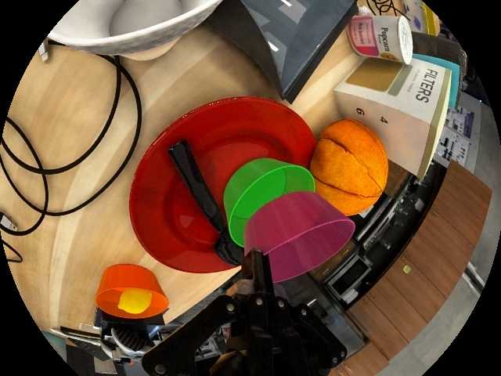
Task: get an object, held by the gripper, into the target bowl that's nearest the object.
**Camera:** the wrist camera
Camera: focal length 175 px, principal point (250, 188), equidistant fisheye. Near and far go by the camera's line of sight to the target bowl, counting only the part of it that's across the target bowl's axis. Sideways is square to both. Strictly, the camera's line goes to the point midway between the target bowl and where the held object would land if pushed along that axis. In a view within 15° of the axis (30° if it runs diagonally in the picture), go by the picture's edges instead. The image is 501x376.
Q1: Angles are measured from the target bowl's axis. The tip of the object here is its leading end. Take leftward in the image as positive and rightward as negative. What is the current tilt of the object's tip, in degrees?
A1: -14°
